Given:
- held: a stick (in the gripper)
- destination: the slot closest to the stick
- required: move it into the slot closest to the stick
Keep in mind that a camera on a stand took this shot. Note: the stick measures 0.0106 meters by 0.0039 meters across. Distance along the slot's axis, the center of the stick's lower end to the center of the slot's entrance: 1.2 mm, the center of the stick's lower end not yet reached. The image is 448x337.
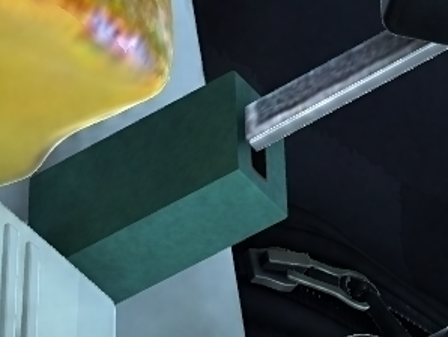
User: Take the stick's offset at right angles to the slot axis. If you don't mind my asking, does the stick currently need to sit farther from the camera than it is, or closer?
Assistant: farther
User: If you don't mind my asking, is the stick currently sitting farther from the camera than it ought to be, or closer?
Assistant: closer
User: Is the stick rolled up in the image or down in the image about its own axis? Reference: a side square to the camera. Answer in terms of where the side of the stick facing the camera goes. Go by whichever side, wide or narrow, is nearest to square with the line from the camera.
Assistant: Down
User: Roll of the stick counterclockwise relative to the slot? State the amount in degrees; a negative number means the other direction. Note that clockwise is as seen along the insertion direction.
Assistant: -4
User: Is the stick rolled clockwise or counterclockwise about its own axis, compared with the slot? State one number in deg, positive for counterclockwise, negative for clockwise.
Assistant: -4
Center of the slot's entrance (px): (258, 152)
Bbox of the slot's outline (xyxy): [250, 122, 266, 181]
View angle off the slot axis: 67°
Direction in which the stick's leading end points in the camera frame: [-0.84, 0.44, 0.33]
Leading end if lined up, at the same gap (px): (263, 149)
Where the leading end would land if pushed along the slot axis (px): (243, 132)
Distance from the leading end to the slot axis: 4.8 mm
